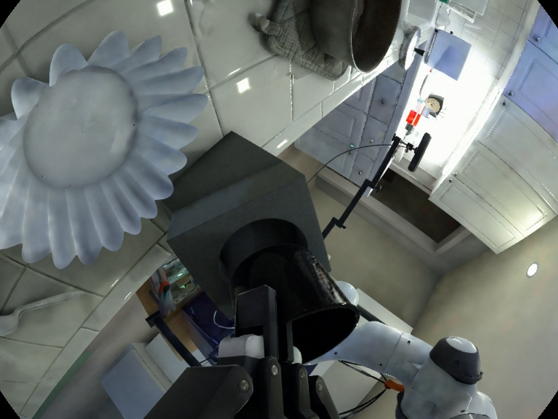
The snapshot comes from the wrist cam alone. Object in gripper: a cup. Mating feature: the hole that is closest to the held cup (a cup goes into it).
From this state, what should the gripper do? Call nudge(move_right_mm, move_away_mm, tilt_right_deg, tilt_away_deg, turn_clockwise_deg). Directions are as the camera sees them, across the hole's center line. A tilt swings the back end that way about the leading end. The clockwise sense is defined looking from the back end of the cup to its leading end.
nudge(-0.4, -7.9, 1, -5, 0)

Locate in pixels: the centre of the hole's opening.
(265, 260)

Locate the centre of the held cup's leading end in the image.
(273, 277)

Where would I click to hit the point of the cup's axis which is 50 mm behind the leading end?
(298, 331)

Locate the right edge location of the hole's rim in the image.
(306, 241)

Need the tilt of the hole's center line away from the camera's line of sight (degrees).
40 degrees

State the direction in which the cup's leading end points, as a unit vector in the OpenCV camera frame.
[-0.32, -0.48, 0.81]

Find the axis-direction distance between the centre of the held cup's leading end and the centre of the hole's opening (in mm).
15 mm

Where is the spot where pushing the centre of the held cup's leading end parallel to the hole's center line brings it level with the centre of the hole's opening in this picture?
(268, 266)

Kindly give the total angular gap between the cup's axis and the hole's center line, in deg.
5 degrees
